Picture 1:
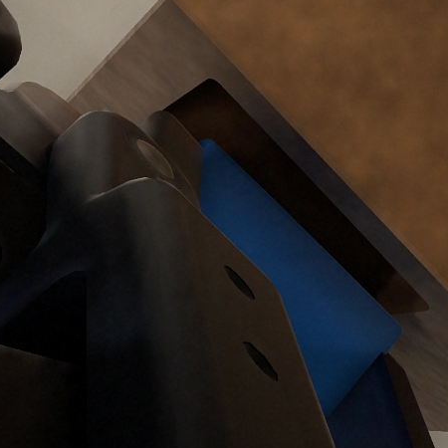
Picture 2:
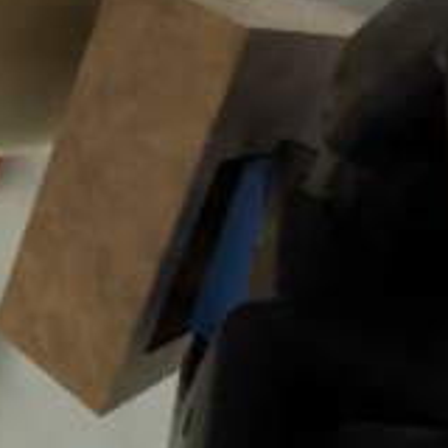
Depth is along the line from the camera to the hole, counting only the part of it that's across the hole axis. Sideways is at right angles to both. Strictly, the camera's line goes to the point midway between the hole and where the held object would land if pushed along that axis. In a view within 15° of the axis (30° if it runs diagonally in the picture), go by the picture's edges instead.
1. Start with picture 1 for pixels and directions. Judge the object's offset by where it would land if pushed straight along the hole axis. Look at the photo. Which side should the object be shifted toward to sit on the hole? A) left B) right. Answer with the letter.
A

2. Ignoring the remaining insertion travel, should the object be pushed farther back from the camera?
No.

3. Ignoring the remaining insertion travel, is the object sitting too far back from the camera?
Yes.

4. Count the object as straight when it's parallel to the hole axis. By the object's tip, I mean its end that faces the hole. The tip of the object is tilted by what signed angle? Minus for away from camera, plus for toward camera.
-3°

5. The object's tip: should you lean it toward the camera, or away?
toward

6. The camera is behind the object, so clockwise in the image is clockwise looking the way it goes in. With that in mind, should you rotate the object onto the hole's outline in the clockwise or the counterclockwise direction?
Rotate it in the clockwise direction.

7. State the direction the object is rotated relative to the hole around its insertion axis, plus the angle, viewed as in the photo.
counterclockwise, 4°
